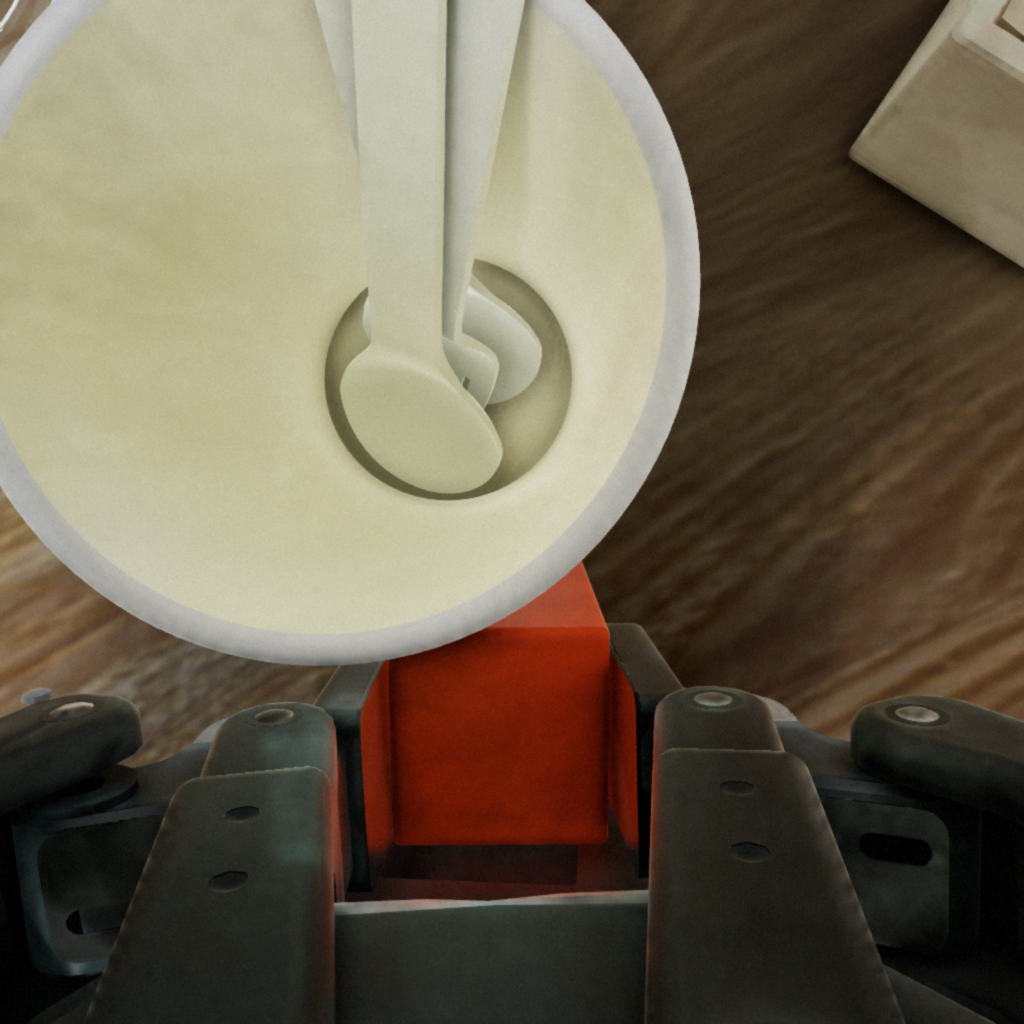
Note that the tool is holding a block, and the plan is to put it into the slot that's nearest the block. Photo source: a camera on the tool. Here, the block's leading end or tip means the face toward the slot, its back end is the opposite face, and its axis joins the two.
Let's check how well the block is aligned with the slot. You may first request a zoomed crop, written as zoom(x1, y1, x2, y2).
zoom(200, 480, 730, 1010)
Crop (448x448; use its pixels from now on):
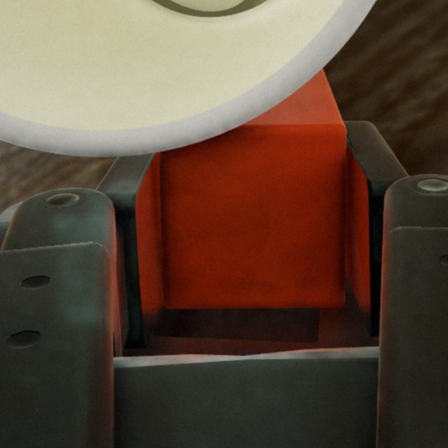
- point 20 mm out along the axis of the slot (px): [242, 161]
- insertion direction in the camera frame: [0.00, 1.00, 0.07]
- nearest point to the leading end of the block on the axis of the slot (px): [242, 236]

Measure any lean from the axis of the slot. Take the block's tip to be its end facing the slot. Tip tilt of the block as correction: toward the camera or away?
As correction, the tip should be tilted 5° toward the camera.

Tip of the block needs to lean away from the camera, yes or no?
No

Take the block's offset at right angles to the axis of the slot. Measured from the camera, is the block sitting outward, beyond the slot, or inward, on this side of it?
Outward

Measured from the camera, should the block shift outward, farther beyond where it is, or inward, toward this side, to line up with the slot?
Inward
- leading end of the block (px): [255, 233]
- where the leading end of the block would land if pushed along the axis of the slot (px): [255, 260]
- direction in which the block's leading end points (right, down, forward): [0.01, 0.99, 0.15]
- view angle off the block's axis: 67°

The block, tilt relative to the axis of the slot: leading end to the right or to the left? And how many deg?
0°
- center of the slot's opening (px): [242, 264]
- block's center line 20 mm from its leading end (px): [254, 132]

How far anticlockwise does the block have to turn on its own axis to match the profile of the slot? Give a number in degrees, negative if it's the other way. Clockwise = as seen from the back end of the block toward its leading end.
-5
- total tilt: 5°
